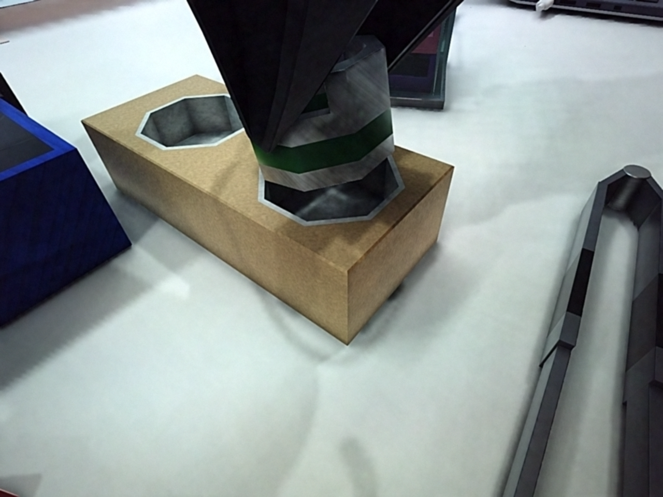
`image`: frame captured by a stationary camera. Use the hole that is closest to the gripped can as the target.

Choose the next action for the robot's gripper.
Swing the gripped can's top 9 degrees to the right and 6 degrees toward the viewer, pivoting on its lower end. Shift the gripped can 2.6 mm toward the viewer. Then slide it straight in.
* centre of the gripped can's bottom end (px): (326,154)
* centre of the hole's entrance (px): (329,176)
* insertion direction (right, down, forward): [0.03, 0.70, 0.71]
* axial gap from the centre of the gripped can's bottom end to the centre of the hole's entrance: 7.1 mm
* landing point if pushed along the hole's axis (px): (327,172)
